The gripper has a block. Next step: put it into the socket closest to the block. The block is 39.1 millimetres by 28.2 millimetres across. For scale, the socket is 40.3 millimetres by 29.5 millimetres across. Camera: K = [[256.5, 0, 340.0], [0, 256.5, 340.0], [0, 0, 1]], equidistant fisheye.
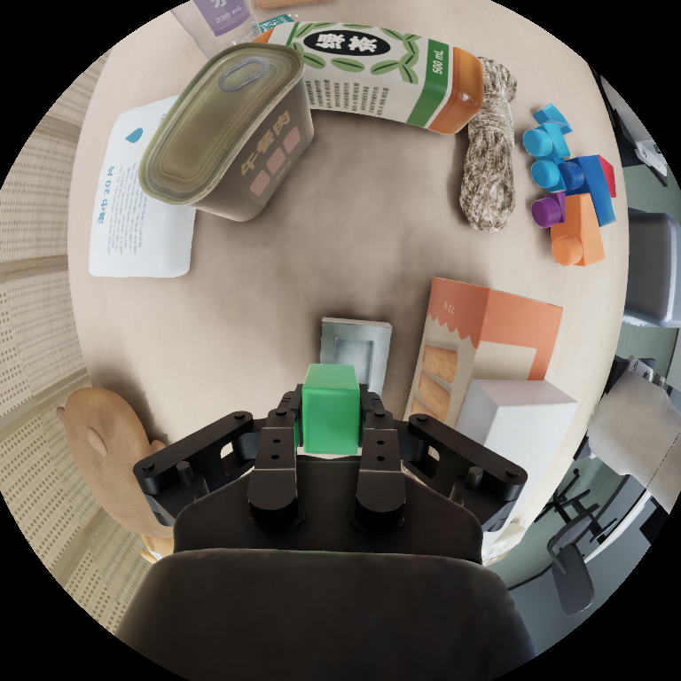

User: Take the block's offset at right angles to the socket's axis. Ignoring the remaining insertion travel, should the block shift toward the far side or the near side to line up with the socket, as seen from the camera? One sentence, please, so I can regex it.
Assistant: It should shift toward the near side.
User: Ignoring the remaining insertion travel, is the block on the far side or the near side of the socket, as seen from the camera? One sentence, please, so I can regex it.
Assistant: It is on the far side.
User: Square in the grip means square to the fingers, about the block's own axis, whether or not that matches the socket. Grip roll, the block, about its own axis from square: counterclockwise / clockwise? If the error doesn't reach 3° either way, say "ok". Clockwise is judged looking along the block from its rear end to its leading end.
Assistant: ok
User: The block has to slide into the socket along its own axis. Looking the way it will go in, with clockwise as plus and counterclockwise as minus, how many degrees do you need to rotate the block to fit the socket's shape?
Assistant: +3°
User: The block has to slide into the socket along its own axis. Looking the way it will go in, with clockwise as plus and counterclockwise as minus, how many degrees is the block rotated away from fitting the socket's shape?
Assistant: -3°
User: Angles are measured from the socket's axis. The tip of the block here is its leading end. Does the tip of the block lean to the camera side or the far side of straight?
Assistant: It leans to the far side, by 5°.
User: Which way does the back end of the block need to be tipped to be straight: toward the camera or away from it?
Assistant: The back end needs to be tipped away from the camera.
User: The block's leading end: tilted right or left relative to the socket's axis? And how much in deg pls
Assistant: left, 1°
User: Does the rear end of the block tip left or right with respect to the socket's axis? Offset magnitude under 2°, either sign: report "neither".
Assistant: neither
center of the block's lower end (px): (332, 392)
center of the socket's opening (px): (353, 364)
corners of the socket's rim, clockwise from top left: (335, 337), (376, 340), (369, 389), (331, 387)
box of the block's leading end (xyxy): [309, 362, 355, 419]
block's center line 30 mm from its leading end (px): (331, 415)
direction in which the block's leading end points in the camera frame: [-0.02, -0.21, 0.98]
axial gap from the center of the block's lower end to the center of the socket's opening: 31 mm
